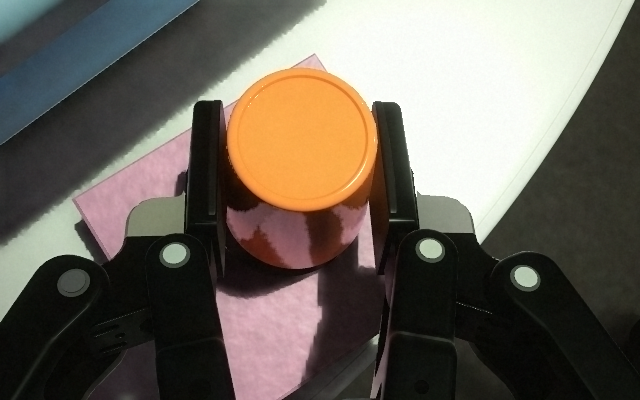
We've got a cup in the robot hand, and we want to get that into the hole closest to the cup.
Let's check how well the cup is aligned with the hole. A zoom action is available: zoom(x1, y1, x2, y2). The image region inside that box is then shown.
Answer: zoom(140, 60, 470, 390)
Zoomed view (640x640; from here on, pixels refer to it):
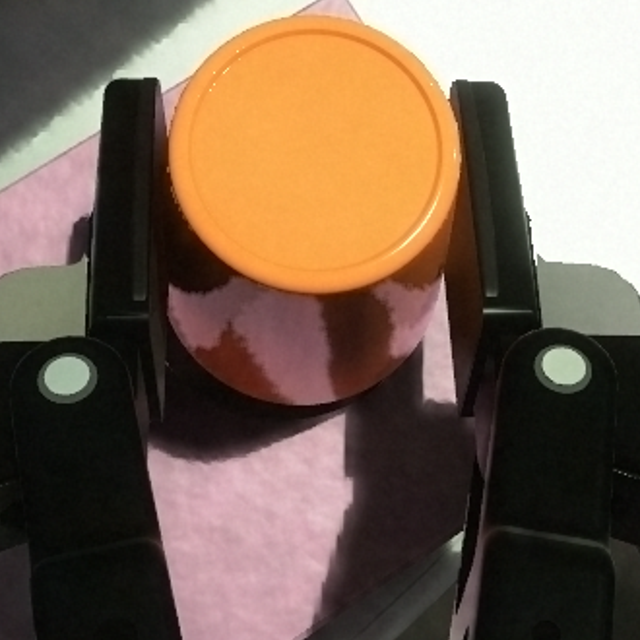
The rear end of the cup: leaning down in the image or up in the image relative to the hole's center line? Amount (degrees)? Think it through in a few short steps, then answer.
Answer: Bottom at [300, 265]
50 mm back along its center line: [314, 157]
If it were straight, that would be at [312, 192]
The difference has a component of 35.1 px up in the image
At about 9.25 px/mm, that's 35.1 / 9.25 = 3.8 mm
Its rear end leans asin(3.8 / 50) = 4° that way, so its bottom points down in the image
Answer: 4° up
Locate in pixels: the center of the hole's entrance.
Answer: [283, 270]
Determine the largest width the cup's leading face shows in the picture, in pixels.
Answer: 282
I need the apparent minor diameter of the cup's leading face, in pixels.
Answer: 272
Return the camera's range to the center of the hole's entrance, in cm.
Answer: 19.5 cm
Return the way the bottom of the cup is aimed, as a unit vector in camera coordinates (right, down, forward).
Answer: [-0.07, 0.22, 0.97]
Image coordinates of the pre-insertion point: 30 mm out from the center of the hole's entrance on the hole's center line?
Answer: [286, 234]
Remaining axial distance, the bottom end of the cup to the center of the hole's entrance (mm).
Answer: Hard to tell when looking along the axis: probably 4 to 24 mm. A look from the side would help.
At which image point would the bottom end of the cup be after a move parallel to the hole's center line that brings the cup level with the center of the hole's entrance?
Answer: [299, 272]
